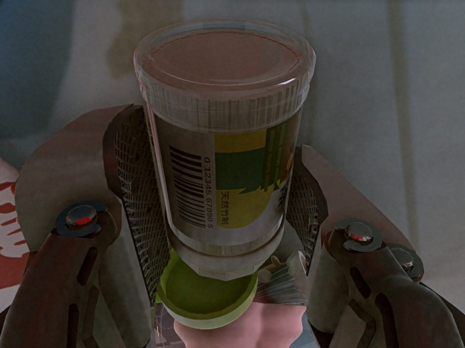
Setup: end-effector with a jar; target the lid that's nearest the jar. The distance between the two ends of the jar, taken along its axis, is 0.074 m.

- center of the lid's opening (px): (206, 268)
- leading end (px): (225, 236)
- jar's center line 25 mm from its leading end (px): (225, 191)
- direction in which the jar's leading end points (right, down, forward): [-0.01, 0.73, 0.68]
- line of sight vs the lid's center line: 33.0 degrees
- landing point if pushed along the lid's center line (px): (228, 262)
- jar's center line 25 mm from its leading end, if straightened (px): (218, 191)
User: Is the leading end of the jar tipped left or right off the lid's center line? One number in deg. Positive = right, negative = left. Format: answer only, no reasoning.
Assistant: -4.6
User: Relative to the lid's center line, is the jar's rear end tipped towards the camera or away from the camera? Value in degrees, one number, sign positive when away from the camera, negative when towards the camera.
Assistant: -1.6
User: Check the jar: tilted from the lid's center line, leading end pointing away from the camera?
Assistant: yes
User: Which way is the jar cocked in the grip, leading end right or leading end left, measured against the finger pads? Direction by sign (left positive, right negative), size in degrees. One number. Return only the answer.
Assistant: +0.8
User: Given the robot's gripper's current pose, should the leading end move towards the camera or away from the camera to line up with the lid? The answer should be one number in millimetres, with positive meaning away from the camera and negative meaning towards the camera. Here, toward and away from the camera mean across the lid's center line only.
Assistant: -0.7
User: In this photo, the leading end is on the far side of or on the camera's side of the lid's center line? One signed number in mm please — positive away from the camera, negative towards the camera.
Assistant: +0.7
